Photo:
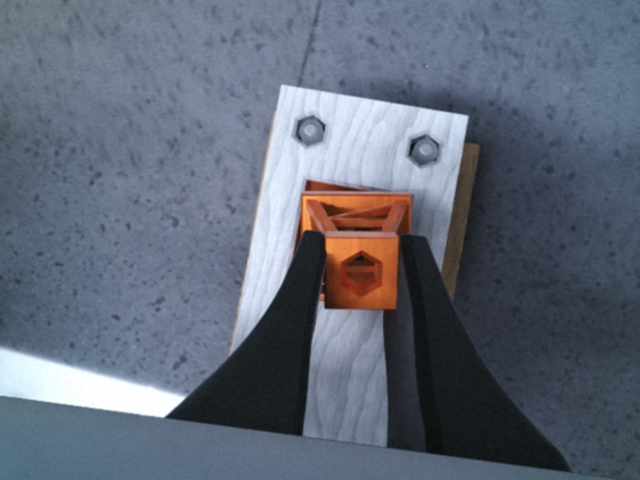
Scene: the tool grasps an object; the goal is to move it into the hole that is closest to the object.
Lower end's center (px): (354, 243)
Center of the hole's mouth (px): (348, 239)
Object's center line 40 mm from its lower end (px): (361, 273)
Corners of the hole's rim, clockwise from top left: (304, 176), (412, 195), (393, 303), (285, 283)
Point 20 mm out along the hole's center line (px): (346, 236)
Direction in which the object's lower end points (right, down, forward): [0.01, -0.16, 0.99]
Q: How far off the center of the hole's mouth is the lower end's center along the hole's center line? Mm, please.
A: Unclear when looking along the axis: about 0 to 11 mm. A look from the side would settle it.
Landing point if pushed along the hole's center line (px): (354, 244)
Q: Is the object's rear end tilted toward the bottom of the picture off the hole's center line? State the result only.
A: Yes
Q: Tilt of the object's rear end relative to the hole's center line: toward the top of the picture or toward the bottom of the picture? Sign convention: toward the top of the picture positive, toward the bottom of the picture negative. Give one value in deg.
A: -12
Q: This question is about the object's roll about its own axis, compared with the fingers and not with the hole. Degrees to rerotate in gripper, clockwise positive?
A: +6°
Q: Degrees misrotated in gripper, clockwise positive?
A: -6°
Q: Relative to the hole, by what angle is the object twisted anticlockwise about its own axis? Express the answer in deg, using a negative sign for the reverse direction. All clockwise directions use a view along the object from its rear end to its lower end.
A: 10
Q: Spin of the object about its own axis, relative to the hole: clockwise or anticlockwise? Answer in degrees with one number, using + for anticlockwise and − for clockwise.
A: 10
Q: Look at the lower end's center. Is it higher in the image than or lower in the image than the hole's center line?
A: Lower
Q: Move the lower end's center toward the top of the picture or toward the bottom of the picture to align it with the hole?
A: Up
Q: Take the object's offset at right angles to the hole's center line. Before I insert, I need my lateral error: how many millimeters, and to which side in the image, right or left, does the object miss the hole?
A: 1.7 mm, right
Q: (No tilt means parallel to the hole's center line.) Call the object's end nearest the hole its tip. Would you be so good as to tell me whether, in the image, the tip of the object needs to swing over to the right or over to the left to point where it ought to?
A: It needs to swing 3° over to the right.
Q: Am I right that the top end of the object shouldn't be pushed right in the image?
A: Yes
